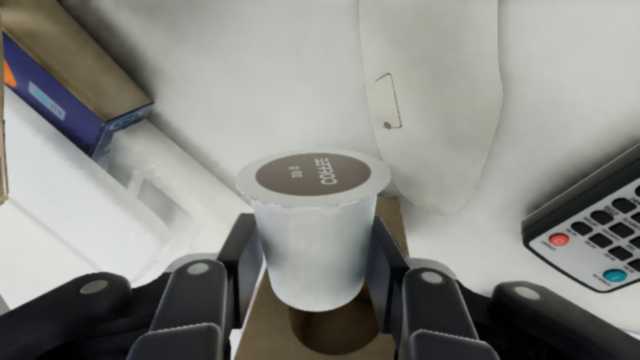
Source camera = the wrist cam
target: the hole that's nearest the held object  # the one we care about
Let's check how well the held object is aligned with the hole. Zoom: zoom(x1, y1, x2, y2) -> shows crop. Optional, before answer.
zoom(210, 70, 500, 360)
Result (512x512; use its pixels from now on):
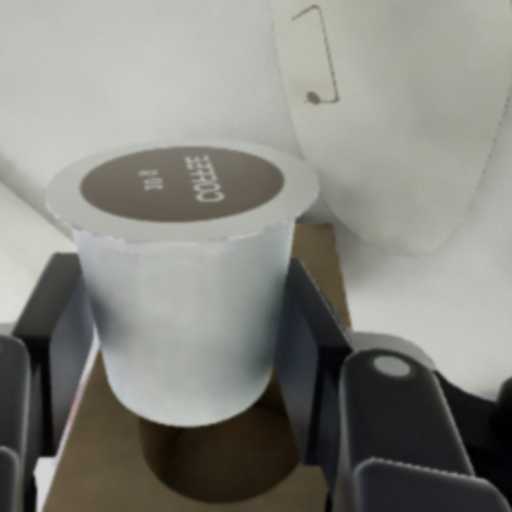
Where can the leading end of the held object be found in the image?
(189, 362)
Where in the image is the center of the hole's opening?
(223, 412)
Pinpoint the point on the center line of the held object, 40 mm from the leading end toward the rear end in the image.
(183, 199)
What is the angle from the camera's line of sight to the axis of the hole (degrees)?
36 degrees
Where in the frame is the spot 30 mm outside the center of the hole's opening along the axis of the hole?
(203, 324)
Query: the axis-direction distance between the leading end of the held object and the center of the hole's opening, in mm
19.3 mm
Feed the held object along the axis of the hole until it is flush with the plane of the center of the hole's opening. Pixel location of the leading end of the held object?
(204, 415)
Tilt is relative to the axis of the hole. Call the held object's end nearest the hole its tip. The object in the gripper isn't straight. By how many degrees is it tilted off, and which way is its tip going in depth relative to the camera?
6°, tip toward the camera
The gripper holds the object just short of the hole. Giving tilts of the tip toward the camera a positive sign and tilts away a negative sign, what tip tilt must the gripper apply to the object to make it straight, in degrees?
-6°
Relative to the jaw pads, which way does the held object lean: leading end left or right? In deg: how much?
Right, 4 degrees
